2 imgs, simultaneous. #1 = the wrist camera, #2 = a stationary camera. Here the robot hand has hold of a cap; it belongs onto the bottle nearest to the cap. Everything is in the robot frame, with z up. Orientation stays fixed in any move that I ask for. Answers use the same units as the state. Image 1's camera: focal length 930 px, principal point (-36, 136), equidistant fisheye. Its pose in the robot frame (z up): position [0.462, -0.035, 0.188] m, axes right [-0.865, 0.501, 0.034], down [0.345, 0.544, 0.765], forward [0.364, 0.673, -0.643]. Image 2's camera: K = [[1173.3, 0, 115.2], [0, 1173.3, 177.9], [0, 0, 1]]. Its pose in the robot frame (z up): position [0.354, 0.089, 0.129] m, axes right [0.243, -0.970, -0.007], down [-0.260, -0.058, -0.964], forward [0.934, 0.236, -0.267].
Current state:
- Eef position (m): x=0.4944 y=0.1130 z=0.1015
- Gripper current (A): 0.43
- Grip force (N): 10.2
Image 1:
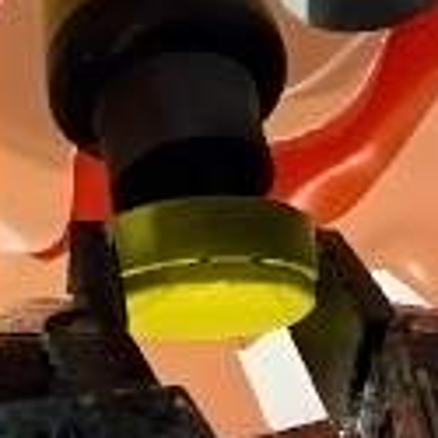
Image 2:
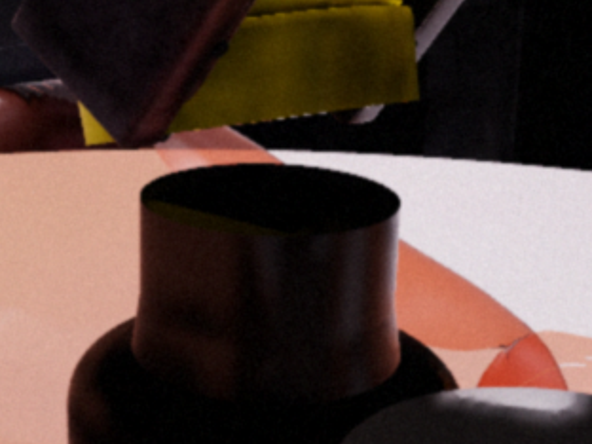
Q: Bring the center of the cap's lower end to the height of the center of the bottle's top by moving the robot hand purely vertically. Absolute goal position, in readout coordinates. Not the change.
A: x=0.4944 y=0.1130 z=0.0926
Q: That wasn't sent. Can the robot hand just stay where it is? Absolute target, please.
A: x=0.4944 y=0.1130 z=0.1015
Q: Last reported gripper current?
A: 0.43 A
